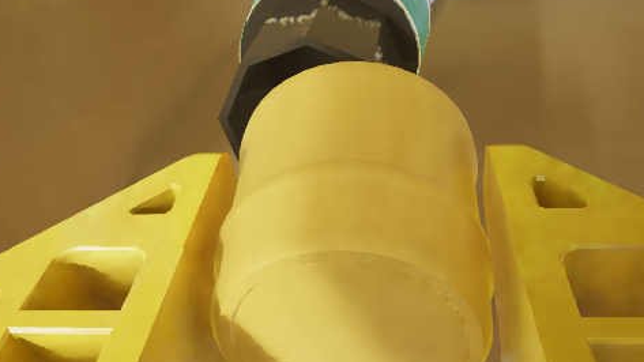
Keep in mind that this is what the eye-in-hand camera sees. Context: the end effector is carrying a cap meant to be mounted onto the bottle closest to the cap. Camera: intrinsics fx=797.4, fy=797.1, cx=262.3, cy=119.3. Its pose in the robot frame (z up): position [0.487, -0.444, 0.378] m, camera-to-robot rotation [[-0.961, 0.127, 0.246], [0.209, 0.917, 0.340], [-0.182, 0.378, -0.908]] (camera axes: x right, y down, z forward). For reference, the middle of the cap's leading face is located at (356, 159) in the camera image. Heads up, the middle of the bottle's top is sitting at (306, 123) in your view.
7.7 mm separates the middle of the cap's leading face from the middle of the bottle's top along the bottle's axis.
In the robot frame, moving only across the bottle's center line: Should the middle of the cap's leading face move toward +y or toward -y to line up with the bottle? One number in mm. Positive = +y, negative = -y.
-4

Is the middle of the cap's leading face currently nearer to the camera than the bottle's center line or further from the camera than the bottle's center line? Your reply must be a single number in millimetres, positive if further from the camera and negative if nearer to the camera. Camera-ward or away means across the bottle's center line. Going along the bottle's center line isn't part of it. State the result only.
0

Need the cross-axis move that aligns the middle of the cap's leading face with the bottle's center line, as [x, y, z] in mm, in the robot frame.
[7.9, -3.6, 0.0]

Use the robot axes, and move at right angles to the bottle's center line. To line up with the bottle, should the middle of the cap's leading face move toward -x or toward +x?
+x

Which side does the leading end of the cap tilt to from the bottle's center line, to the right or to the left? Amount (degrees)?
left, 5.5°

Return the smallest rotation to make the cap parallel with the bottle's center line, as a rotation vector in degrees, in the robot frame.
[13, 0, 0]

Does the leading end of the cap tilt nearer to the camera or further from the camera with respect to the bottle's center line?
nearer

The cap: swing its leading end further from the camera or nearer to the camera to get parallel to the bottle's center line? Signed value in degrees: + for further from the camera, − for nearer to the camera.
12.0

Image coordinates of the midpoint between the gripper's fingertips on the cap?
(351, 169)

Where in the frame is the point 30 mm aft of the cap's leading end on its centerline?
(348, 318)

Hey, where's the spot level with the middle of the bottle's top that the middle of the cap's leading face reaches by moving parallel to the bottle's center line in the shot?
(360, 138)
